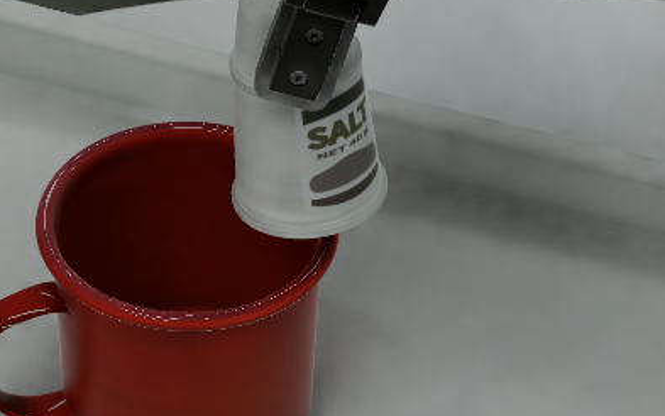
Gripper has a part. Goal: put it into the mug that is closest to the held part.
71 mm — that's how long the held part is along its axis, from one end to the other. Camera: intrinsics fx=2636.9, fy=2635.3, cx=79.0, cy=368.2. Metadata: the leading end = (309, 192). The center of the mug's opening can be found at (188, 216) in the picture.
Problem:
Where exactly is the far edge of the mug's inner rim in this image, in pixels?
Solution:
(192, 127)
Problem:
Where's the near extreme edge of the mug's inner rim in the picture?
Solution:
(183, 312)
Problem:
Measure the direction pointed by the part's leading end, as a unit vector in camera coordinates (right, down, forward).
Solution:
[0.14, 0.76, 0.63]
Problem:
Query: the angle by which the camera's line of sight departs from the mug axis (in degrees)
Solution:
48
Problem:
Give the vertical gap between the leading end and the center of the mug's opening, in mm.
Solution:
15.7
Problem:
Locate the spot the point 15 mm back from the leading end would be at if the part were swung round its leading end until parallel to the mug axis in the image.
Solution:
(311, 153)
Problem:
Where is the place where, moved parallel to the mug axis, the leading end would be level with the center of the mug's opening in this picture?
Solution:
(307, 231)
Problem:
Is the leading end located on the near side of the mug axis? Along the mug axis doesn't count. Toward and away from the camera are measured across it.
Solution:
yes
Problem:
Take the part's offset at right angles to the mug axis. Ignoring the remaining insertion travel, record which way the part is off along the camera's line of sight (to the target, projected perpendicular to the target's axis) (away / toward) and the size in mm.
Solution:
Toward, 5.6 mm
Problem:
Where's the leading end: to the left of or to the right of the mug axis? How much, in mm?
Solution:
35.9 mm right
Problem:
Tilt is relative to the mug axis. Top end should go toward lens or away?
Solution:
toward
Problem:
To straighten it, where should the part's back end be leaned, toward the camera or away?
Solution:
It should be leaned toward the camera.
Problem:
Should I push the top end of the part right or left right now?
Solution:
Right
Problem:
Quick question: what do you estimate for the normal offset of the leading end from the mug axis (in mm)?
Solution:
36.3
